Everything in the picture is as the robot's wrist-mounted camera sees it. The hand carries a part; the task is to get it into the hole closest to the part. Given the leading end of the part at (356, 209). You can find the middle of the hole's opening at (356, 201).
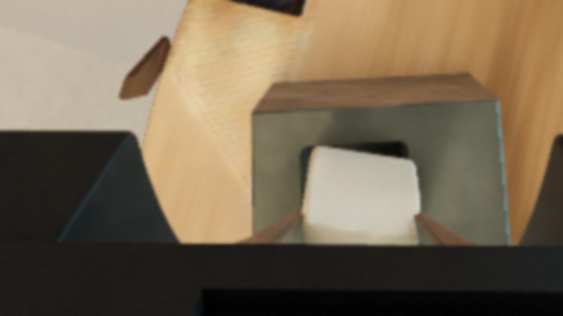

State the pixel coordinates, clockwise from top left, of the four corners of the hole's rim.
(299, 146), (407, 140), (414, 257), (302, 264)
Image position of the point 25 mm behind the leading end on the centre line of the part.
(356, 240)
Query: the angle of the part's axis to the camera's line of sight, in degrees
18 degrees
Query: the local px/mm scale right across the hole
2.9
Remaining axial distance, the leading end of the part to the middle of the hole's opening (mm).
4.3 mm
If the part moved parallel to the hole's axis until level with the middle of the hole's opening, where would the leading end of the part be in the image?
(356, 203)
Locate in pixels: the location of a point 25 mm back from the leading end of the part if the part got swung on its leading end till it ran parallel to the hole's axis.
(357, 247)
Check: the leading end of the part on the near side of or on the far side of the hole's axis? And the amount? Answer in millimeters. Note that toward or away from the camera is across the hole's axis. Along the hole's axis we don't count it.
far side, 0.8 mm
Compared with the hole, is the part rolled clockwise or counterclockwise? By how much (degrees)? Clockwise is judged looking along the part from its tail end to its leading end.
clockwise, 11 degrees
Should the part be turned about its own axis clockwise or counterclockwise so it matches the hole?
counterclockwise
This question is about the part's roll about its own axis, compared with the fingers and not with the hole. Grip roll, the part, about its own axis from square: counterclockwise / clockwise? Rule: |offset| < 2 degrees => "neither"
clockwise
